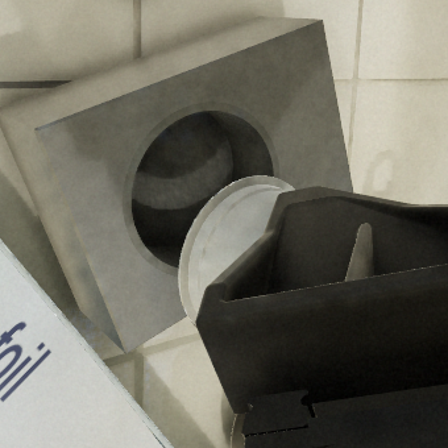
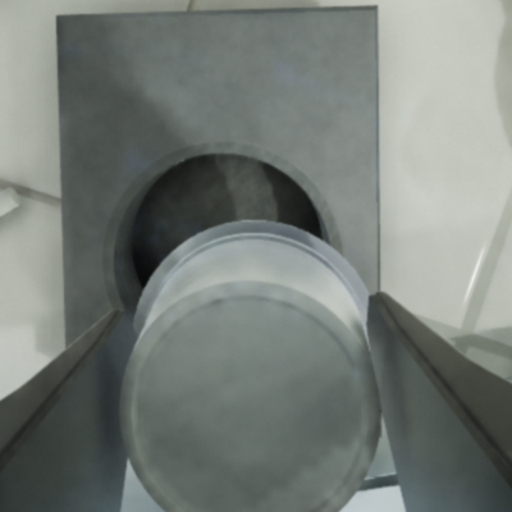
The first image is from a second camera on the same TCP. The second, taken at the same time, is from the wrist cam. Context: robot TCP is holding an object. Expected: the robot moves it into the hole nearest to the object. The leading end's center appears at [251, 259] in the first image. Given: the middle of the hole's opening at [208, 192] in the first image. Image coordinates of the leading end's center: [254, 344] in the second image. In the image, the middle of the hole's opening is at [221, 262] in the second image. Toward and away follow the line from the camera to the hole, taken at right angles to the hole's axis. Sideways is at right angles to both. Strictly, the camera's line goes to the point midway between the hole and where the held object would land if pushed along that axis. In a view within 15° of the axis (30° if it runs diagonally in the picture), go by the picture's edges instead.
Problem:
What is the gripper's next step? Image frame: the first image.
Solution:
Tilt the object's tail end 4 degrees toward the bottom of the picture and 2 degrees to the near side, pivoting on its leading end. Move the object 14 mm toward the top of the picture. Then guide it straight in.
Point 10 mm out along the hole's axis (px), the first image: [224, 198]
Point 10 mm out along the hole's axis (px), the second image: [219, 270]
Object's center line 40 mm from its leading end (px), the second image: [248, 400]
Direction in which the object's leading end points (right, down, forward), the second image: [0.09, 0.03, 1.00]
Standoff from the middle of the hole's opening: 37 mm
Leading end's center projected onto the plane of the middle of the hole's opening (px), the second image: [255, 302]
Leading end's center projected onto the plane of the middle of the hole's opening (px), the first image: [189, 226]
